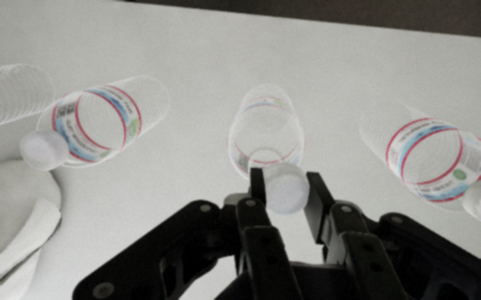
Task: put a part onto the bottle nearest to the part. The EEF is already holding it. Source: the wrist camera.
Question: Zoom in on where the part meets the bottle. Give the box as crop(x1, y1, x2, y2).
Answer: crop(230, 140, 330, 240)
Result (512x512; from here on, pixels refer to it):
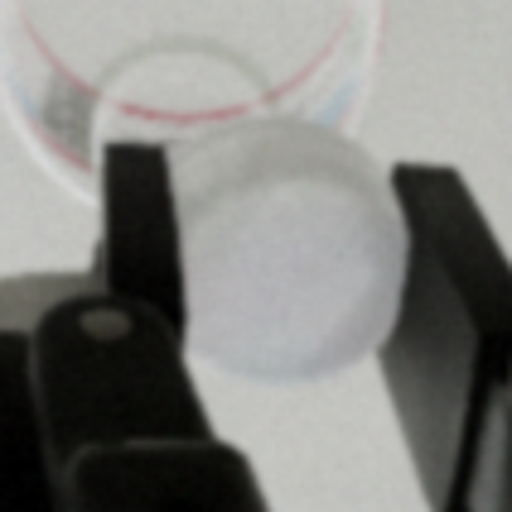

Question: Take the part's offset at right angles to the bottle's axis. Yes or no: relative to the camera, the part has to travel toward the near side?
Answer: No

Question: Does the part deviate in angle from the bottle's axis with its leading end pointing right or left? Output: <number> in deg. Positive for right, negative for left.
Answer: -3
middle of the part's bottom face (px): (270, 230)
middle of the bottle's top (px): (181, 167)
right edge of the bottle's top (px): (271, 164)
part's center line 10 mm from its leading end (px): (280, 273)
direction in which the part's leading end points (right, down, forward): [0.03, -0.34, 0.94]
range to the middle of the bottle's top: 19.0 cm
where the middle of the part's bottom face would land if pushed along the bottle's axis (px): (261, 149)
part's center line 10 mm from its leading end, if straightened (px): (274, 274)
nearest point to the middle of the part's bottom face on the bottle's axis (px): (180, 249)
